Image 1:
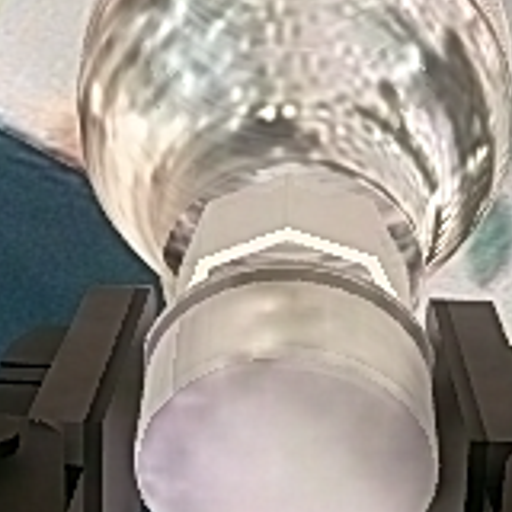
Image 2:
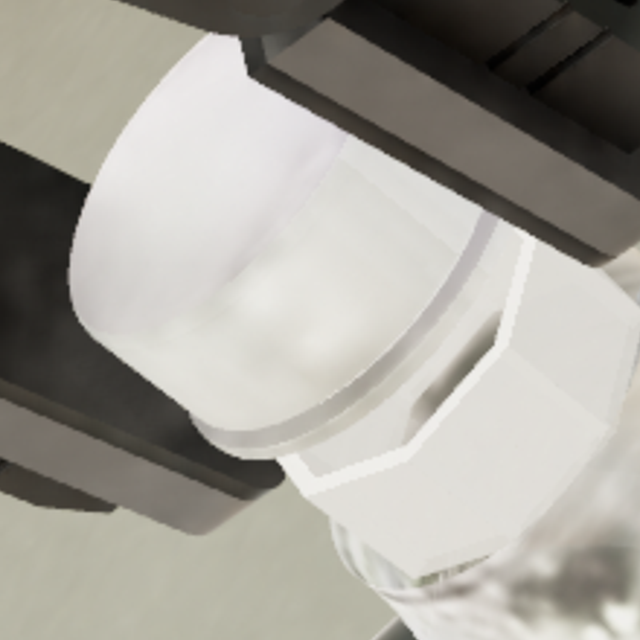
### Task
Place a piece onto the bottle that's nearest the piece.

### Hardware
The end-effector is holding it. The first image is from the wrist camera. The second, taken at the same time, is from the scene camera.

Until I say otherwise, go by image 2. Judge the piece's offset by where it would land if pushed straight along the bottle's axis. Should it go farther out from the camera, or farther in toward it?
Farther in toward the camera, 3.2 mm.
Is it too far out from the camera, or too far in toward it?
Too far out from the camera, 3.2 mm.
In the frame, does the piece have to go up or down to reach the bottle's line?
It has to go down in the frame.
